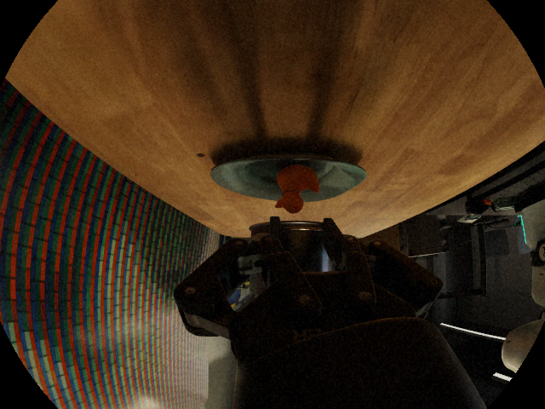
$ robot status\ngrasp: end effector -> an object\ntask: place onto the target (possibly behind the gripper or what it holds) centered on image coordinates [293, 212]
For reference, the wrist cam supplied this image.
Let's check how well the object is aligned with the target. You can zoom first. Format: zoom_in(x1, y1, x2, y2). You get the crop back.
zoom_in(220, 170, 360, 310)
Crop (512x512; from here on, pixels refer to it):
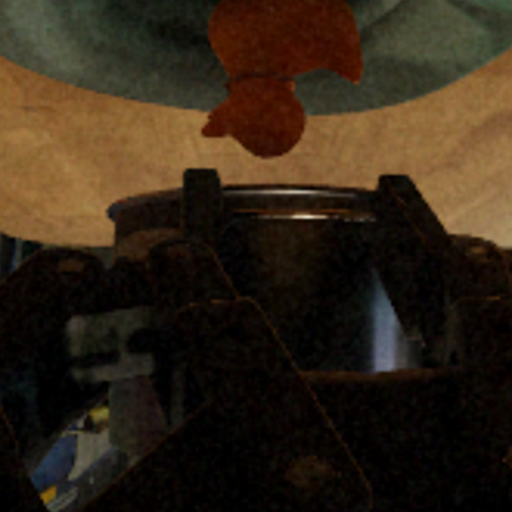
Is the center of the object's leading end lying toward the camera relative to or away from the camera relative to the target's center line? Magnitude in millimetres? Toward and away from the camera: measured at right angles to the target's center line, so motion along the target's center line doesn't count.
Hard to tell from this view: probably between 6 mm toward and 9 mm away. I'd look again from closer, or from another side.
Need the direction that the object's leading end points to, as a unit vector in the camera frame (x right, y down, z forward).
[0.02, -0.96, 0.28]
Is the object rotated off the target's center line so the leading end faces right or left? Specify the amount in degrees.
0°
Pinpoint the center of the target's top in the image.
[267, 153]
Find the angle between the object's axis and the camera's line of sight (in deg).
80
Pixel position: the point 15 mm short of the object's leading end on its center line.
[267, 265]
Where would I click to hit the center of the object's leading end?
[267, 215]
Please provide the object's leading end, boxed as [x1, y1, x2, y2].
[106, 181, 427, 237]
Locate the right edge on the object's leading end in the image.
[426, 213]
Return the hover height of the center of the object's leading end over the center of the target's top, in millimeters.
18
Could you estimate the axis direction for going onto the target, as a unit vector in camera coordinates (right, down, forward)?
[0.03, -0.96, 0.29]
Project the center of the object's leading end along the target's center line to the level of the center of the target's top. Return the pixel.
[267, 155]
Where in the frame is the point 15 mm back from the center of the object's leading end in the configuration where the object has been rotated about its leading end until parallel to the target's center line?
[267, 265]
